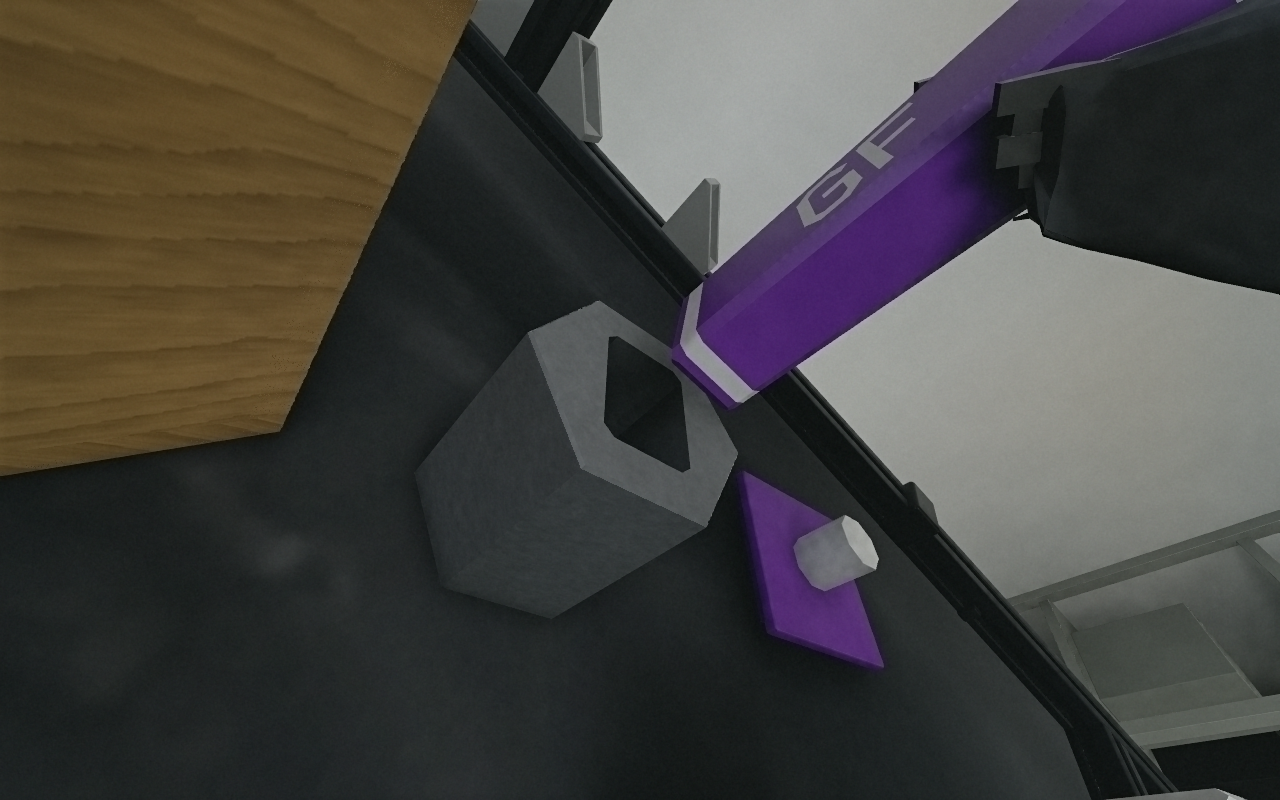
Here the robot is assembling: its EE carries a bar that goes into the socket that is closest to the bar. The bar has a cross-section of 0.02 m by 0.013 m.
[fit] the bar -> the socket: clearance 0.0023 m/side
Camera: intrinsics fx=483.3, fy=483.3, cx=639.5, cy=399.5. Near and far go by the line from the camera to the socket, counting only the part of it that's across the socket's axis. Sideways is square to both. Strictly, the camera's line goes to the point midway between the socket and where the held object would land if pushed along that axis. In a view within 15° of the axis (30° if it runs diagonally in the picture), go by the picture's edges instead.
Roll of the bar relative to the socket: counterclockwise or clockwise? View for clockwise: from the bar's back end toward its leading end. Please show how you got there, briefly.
Across its leading end, its midline runs from (671, 328) to (727, 382)
Matched to the socket, that would run from (670, 333) to (727, 376)
So it's rolled about 13° clockwise
Answer: Clockwise

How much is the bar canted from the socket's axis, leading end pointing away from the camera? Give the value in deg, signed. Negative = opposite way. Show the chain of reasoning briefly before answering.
If it were straight, the bar would be seen about 67° from end-on
It's seen about 68° from end-on
Its back end leans 68 - 67 = 1° away from the camera, so its leading end points toward the camera
Answer: -1

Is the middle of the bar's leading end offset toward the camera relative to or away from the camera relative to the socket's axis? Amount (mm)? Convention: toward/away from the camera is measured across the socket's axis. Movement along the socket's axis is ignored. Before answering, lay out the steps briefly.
Leading end at (700, 355), socket at (647, 399)
Gap along the axis ≈ 12.5 mm
Pushed straight in, it lands at (649, 400)
Its miss has a component of 0.6 px away from the camera
Scale that way ≈ 3.05 px/mm
Offset = 0.6 / 3.05 = 0.2 mm
Answer: Away, 0.2 mm

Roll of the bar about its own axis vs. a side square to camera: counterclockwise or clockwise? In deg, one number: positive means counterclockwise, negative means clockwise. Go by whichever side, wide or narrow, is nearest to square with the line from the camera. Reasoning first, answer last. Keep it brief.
Across its leading end, its midline runs from (671, 328) to (727, 382)
Square to the camera, that would run from (674, 323) to (726, 388)
So it's rolled about 20° counterclockwise
Answer: +20

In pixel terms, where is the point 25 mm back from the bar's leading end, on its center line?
(840, 244)

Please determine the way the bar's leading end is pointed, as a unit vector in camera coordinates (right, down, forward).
[-0.67, 0.53, 0.51]
